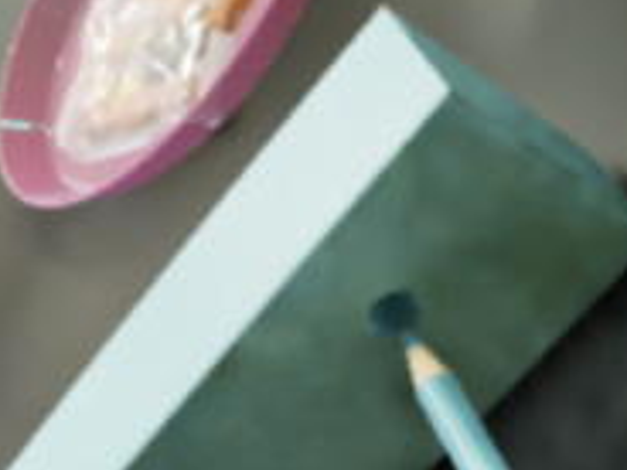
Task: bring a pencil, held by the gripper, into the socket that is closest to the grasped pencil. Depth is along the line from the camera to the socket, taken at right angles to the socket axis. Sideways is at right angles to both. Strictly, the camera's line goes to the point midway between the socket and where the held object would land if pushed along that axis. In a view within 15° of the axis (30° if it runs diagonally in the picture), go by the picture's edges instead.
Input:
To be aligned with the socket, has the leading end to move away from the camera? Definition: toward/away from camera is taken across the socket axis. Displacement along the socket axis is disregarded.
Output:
Yes
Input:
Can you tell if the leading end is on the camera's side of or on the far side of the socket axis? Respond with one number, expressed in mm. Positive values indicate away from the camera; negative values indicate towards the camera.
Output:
-2.8
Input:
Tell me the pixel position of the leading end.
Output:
(404, 332)
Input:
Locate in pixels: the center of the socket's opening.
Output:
(394, 313)
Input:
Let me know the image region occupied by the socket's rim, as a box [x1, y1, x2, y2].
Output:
[366, 290, 422, 336]
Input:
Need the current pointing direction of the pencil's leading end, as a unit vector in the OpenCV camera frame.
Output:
[-0.37, -0.58, 0.73]
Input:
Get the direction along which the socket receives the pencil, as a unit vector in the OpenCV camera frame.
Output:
[-0.37, -0.58, 0.73]
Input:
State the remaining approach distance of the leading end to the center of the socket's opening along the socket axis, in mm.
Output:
7.5 mm
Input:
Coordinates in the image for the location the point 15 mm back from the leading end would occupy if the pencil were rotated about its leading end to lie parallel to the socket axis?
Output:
(438, 390)
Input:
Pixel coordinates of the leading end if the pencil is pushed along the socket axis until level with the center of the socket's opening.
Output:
(389, 304)
